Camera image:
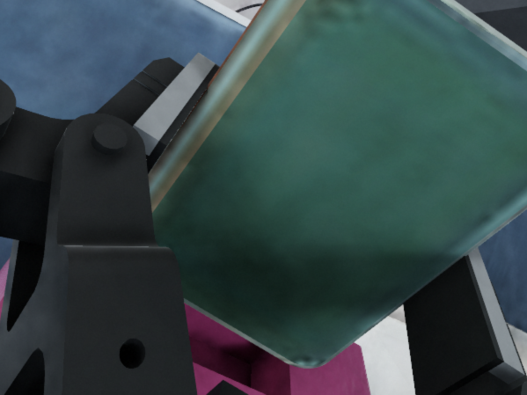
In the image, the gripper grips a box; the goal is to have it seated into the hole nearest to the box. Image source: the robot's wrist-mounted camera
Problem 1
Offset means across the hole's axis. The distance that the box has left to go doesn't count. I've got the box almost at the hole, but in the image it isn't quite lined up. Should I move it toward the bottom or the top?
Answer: bottom
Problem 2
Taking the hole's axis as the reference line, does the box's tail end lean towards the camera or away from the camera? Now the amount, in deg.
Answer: 6.9 deg towards
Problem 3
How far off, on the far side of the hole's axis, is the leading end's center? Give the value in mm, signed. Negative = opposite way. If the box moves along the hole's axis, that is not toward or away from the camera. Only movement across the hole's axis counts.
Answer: -3.4
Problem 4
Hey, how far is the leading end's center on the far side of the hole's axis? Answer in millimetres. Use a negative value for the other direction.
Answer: -3.4
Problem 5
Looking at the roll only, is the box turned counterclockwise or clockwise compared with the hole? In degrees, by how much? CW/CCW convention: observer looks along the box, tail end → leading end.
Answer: 9.4 deg clockwise
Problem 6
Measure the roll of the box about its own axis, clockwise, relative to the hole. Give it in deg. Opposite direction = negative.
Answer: +9.4
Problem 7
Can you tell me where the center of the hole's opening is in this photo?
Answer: (201, 327)
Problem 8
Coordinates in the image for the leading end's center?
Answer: (214, 287)
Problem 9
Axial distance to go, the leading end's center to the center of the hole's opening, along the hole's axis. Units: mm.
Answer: 16.7 mm
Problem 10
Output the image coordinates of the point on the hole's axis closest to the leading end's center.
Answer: (233, 300)
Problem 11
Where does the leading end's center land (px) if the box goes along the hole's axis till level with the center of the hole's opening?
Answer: (184, 314)
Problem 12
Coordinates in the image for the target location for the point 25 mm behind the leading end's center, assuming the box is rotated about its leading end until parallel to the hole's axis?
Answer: (265, 241)
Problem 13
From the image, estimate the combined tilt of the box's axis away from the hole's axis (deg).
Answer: 7.8
